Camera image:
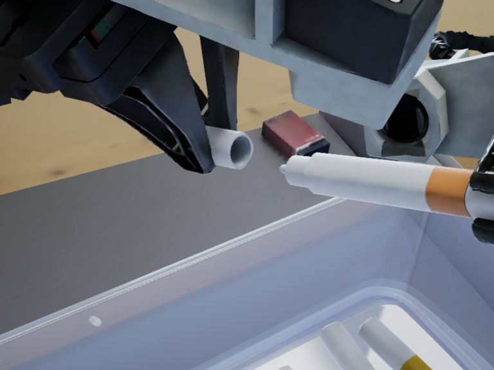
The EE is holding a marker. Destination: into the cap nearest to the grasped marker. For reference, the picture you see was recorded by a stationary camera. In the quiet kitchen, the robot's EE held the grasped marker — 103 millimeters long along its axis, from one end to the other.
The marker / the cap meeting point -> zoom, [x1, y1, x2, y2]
[200, 80, 390, 270]
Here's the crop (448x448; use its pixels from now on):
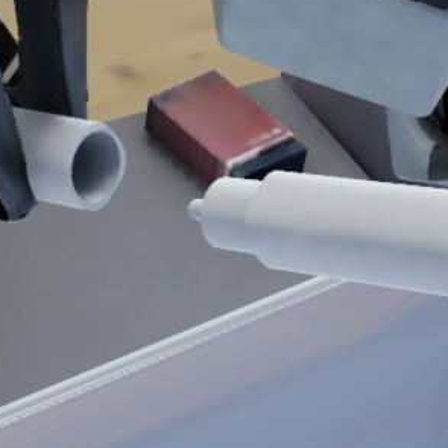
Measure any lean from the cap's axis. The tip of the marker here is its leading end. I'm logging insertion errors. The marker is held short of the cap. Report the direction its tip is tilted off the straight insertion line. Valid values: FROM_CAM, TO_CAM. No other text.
FROM_CAM
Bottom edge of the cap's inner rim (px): (88, 202)
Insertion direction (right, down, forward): [-0.74, -0.18, 0.65]
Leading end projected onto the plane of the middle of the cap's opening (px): (89, 187)
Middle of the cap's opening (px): (96, 167)
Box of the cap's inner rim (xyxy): [71, 131, 119, 202]
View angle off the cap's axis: 48.8 degrees
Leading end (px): (190, 208)
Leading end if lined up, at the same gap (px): (196, 187)
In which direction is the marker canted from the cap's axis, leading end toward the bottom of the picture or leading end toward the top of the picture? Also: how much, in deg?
Down, 3.3 degrees
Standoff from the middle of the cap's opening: 20.0 mm
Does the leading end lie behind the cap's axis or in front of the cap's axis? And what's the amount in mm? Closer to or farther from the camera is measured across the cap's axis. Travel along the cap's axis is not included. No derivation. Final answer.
In front, 0.5 mm
